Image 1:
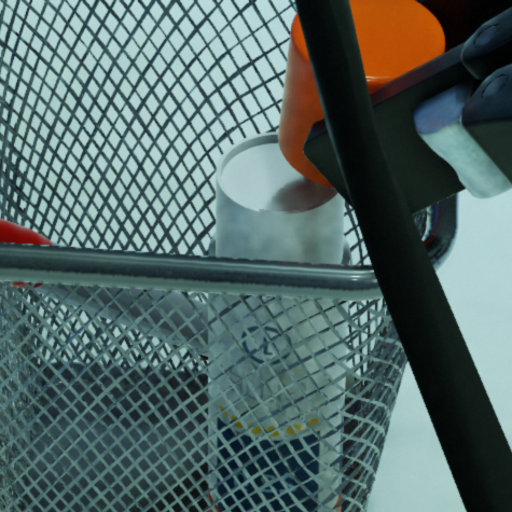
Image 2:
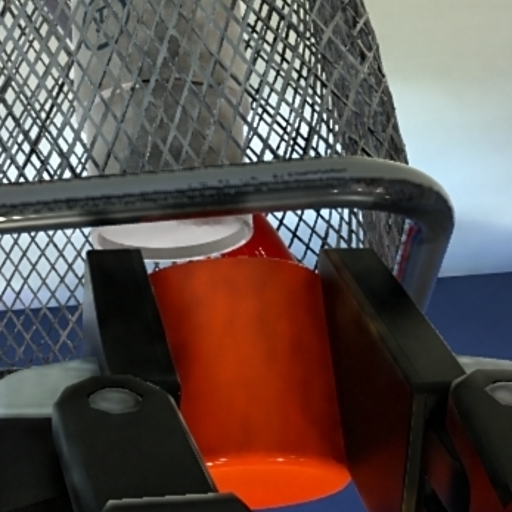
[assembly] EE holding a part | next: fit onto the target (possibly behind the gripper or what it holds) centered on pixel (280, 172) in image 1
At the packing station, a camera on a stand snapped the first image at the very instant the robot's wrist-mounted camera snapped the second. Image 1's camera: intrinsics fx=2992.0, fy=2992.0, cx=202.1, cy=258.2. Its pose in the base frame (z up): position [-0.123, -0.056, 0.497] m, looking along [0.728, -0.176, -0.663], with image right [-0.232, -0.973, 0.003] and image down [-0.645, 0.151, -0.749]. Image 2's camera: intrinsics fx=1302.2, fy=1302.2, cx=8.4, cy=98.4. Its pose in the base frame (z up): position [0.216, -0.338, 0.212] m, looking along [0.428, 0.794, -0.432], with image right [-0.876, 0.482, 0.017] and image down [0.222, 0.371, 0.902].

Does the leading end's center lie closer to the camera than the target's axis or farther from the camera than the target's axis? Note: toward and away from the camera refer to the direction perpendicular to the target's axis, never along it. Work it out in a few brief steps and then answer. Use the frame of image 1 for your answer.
Image 1: leading end at [353, 142], target at [280, 172]
Image 2: leading end at [220, 294], target at [171, 237]
Let g be the gap along the axis, d the offset away from image 1's camera, and s the offset to the right in image 1
s ≈ 13.0 mm
In image 1 it looks 5.5 mm out along the axis: 0.77 g + 0.64 d - 0.01 s = 5.5
In image 2 it looks 5.9 mm across the axis (right is positive): -1.0 d - 0.08 s = 5.9
Solving: g = 13.1 mm, d = -6.9 mm
Answer: Closer

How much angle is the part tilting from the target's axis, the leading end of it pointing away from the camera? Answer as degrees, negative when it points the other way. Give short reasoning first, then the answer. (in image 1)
If it were straight, the part would be seen about 51° from end-on
It's seen about 50° from end-on
Its back end leans 51 - 50 = 1° closer to the camera, so its leading end points farther from the camera
Answer: 1

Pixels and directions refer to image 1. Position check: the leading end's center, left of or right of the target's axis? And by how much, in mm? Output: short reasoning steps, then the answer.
Leading end at [353, 142], target at [280, 172]
Gap along the axis ≈ 13.2 mm
Pushed straight on, it lands at [351, 199]
Its miss has a component of 71.6 px right
Scale that way ≈ 5.52 px/mm
Offset = 71.6 / 5.52 = 13.0 mm
Answer: Right, 13.0 mm

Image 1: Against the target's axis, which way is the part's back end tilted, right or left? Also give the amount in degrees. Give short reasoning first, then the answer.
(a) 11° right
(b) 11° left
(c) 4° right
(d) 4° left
Leading end at [353, 142]
20 mm back along its center line: [365, 54]
If it were straight, that would be at [358, 53]
The difference has a component of 7.4 px right
At about 5.79 px/mm, that's 7.4 / 5.79 = 1.3 mm
Its back end leans asin(1.3 / 20) = 4° that way, so its leading end points left
Answer: c

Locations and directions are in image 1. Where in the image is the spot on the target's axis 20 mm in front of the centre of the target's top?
[282, 85]

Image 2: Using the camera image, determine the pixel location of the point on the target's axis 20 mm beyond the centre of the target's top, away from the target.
[181, 372]

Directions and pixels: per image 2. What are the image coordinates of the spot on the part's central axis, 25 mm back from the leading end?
[242, 487]

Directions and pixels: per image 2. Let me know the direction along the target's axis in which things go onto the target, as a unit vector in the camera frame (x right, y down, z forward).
[-0.02, -0.90, 0.43]

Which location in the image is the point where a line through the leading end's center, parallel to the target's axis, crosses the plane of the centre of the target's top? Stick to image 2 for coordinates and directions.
[212, 201]

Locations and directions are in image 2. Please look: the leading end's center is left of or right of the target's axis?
Right

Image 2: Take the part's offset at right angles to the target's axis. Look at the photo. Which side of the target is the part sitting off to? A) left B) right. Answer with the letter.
B

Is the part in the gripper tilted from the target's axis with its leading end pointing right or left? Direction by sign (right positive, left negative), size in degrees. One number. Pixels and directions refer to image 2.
-1

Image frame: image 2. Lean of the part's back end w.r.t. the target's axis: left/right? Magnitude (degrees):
Right, 1°
